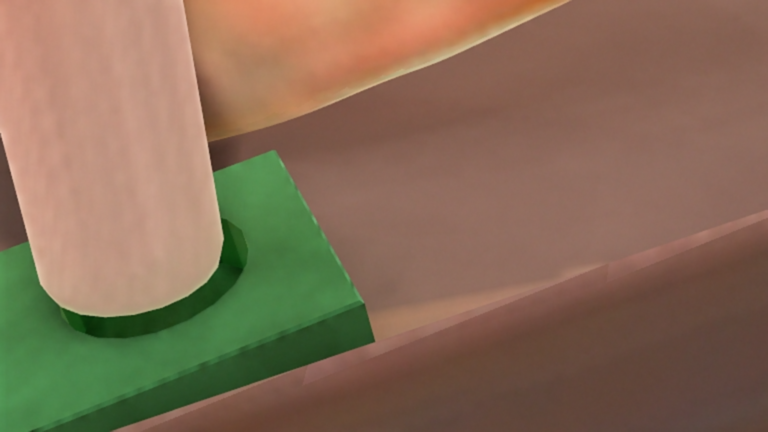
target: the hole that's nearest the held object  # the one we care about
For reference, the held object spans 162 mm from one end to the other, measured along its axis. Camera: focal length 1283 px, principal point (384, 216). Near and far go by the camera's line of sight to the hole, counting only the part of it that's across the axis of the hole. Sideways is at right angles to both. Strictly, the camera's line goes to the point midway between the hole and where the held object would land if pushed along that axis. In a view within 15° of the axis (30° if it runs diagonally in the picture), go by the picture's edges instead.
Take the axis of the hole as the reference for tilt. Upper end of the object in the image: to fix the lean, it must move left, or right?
left
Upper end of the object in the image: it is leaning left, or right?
right
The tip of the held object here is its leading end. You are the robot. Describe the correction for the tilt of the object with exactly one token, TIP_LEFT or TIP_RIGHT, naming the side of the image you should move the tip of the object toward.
TIP_RIGHT
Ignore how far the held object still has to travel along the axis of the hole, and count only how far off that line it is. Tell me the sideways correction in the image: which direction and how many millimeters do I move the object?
Right, 3 mm
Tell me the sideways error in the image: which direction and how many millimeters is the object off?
Left, 3 mm
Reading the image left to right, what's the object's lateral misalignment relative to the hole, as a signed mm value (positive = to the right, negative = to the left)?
-3 mm
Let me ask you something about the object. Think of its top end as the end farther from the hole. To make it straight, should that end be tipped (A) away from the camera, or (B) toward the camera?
B
